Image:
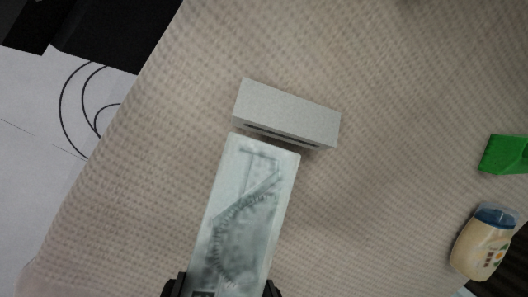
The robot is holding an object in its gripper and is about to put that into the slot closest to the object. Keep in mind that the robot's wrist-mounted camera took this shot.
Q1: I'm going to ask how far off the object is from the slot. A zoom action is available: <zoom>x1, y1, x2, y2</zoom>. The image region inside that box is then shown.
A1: <zoom>110, 47, 360, 297</zoom>
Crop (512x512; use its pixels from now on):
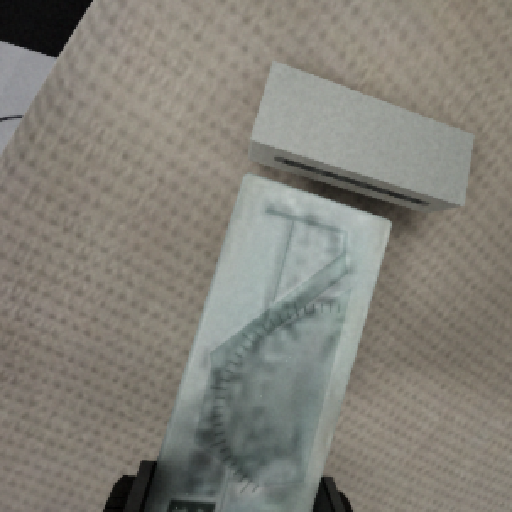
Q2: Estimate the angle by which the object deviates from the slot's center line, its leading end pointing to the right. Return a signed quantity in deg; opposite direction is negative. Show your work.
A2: Leading end at (322, 197)
50 mm back along its center line: (293, 296)
If it were straight, that would be at (299, 299)
The difference has a component of 7.3 px to the left
At about 2.11 px/mm, that's 7.3 / 2.11 = 3.5 mm
Its rear end leans asin(3.5 / 50) = 4° that way, so its leading end points to the right
Final answer: 4
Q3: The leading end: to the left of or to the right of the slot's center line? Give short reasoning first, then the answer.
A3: Leading end at (322, 197), slot at (355, 182)
Gap along the axis ≈ 14.3 mm
Pushed straight in, it lands at (329, 170)
Its miss has a component of 28.2 px to the left
Scale that way ≈ 1.93 px/mm
Offset = 28.2 / 1.93 = 14.6 mm
Final answer: Left
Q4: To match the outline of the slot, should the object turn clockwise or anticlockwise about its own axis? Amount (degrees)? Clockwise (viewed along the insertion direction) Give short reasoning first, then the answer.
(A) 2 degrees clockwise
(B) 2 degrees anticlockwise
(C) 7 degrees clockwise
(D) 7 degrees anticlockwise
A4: Across its leading end, its midline runs from (246, 171) to (391, 220)
Matched to the slot, that would run from (245, 172) to (392, 220)
So it's rolled about 2° clockwise
Final answer: B
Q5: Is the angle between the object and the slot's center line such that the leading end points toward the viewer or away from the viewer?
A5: Toward
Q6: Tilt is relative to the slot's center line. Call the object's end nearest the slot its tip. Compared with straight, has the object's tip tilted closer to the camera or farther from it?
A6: Closer to the camera.
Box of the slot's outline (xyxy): [282, 158, 424, 203]
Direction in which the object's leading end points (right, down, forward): [0.29, -0.95, 0.08]
